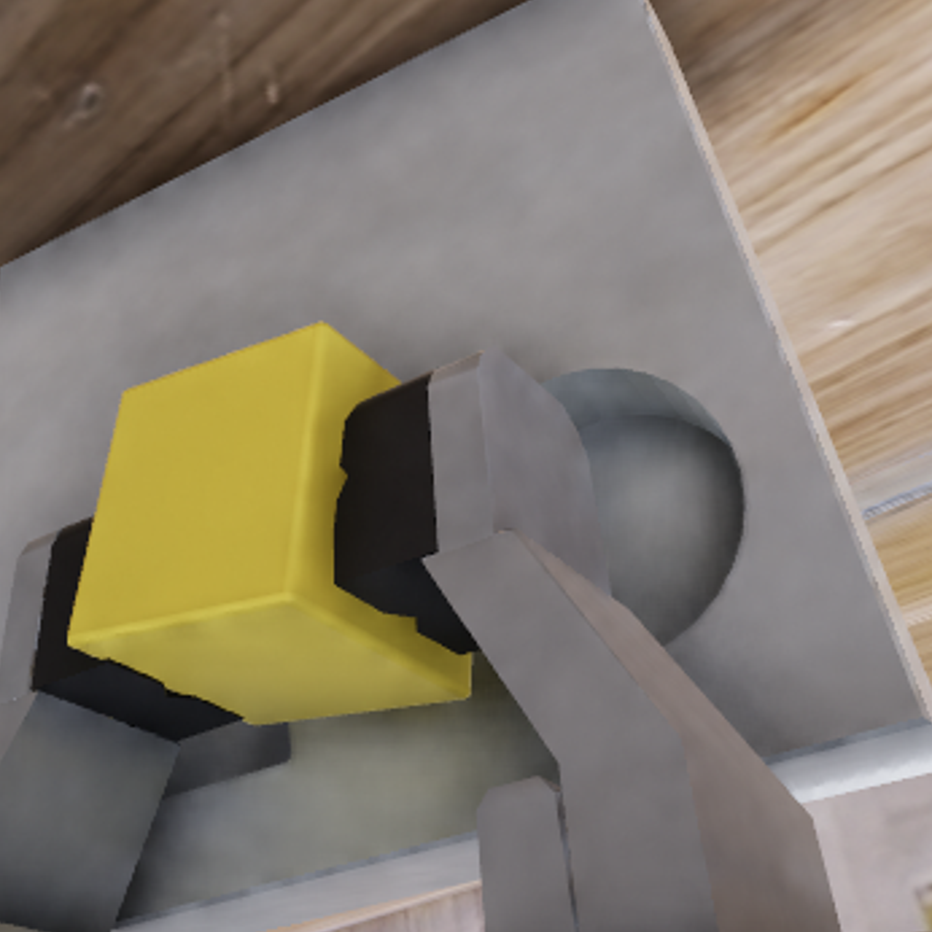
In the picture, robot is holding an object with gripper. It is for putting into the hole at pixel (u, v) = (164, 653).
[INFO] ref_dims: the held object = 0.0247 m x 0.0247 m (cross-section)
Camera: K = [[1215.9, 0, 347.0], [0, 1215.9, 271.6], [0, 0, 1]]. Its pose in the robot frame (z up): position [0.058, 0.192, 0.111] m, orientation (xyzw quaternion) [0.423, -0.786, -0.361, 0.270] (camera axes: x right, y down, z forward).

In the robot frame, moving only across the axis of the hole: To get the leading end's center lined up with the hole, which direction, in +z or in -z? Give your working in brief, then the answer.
Move down in the image ≈ 14.5 mm, along [0.00, 0.59, 0.81]
Move away from the camera ≈ 21.7 mm, along [0.00, 0.81, -0.59]
z: 14.5 × 0.81 + 21.7 × -0.59 = -1.1 mm
Answer: -z
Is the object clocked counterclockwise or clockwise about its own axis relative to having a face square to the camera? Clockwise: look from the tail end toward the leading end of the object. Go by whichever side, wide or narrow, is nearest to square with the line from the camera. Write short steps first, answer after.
Across its leading end, its midline runs from (357, 715) to (377, 467)
Square to the camera, that would run from (302, 701) to (430, 471)
So it's rolled about 32° counterclockwise
Answer: Counterclockwise
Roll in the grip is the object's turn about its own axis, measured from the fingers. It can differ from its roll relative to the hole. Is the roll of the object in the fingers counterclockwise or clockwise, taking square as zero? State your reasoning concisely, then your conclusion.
Across its leading end, its midline runs from (357, 715) to (377, 467)
Square in the fingers, that would run from (371, 712) to (365, 471)
So it's rolled about 7° clockwise
Answer: Clockwise
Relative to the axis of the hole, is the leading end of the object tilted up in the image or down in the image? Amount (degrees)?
Down, 1°
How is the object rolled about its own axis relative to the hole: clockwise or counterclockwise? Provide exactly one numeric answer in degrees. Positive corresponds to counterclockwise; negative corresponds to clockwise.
-11
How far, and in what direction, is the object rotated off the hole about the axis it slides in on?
11 degrees clockwise
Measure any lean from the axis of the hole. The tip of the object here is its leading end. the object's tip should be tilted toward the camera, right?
no
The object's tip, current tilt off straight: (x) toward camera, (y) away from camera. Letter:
x
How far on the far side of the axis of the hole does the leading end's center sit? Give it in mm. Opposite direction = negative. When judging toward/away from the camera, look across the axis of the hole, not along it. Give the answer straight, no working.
-21.7
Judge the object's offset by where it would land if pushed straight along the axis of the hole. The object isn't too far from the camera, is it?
No, it isn't.
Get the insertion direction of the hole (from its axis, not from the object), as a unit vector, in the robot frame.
[-1.00, 0.00, 0.00]
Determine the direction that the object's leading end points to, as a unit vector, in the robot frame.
[-0.99, -0.11, 0.11]
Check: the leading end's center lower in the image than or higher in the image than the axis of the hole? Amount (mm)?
Higher, 14.5 mm
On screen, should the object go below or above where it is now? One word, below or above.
below
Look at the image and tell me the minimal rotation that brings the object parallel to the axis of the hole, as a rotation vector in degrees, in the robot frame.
[0, -6, -6]
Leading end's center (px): (368, 583)
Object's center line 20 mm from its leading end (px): (230, 501)
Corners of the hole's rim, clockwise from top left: (61, 567), (267, 487), (292, 760), (55, 830)
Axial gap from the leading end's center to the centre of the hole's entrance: 2.6 mm
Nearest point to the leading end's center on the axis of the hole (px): (149, 647)
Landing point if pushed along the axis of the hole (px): (381, 591)
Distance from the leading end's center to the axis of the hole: 26.1 mm
